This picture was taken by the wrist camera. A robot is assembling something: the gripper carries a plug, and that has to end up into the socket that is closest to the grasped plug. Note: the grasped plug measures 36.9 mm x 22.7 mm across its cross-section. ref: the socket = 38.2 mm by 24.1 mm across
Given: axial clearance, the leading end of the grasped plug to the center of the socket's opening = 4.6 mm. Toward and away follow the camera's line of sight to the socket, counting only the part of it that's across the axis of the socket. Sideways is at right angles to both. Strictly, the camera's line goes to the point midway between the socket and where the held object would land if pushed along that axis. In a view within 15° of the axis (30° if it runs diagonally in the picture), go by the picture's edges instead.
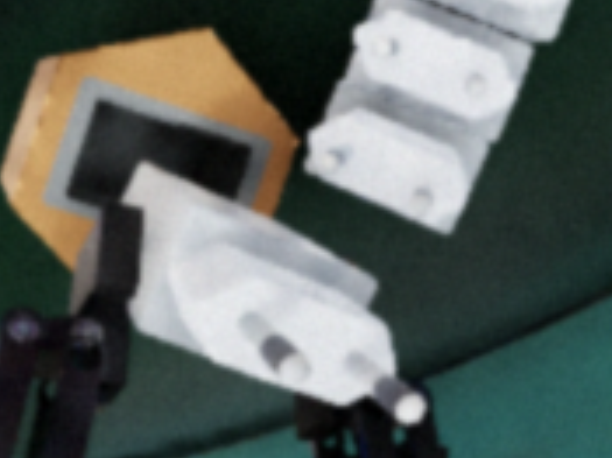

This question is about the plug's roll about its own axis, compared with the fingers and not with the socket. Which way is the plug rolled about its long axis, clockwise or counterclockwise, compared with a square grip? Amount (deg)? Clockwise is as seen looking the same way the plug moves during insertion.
9° clockwise
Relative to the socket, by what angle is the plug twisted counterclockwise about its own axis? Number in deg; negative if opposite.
-7
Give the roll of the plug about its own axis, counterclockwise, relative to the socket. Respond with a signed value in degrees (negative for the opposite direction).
-7
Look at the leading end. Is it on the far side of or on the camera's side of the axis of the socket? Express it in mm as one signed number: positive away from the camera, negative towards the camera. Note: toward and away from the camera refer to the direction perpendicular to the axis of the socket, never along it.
12.6
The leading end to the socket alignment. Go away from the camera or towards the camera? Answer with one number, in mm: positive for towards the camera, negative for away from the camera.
12.6
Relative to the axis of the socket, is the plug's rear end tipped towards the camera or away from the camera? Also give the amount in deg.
2° towards
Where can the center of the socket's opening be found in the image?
(161, 171)
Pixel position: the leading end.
(192, 239)
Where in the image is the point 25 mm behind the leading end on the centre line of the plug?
(223, 268)
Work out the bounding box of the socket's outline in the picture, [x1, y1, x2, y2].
[64, 93, 253, 244]
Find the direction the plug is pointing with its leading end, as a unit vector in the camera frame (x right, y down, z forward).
[-0.21, -0.04, 0.98]
